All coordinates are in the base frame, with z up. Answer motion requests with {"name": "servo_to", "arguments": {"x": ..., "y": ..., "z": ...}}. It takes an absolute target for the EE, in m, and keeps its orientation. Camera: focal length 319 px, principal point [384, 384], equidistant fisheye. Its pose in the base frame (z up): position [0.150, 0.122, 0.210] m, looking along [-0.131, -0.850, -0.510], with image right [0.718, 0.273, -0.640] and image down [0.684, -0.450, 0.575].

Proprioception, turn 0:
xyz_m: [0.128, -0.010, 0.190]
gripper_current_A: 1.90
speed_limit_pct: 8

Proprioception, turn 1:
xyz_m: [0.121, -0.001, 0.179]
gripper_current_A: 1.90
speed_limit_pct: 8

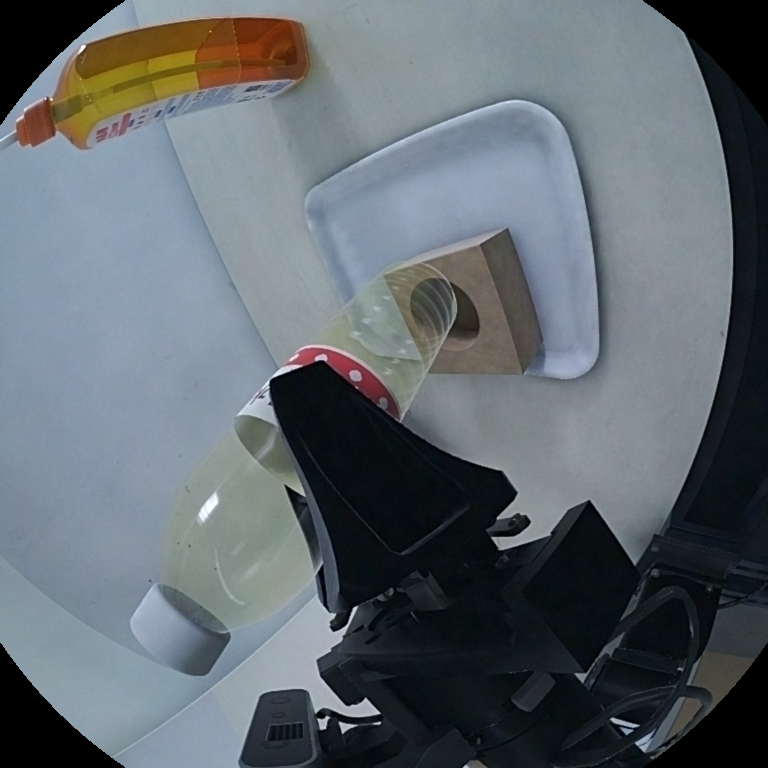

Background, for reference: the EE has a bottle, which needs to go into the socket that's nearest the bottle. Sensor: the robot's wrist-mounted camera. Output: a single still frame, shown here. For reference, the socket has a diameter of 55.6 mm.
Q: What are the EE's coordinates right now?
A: [0.121, -0.001, 0.179]
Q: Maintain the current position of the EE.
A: {"name": "servo_to", "arguments": {"x": 0.121, "y": -0.001, "z": 0.179}}
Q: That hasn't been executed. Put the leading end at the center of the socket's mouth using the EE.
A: {"name": "servo_to", "arguments": {"x": 0.140, "y": -0.012, "z": 0.169}}
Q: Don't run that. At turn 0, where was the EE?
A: [0.128, -0.010, 0.190]
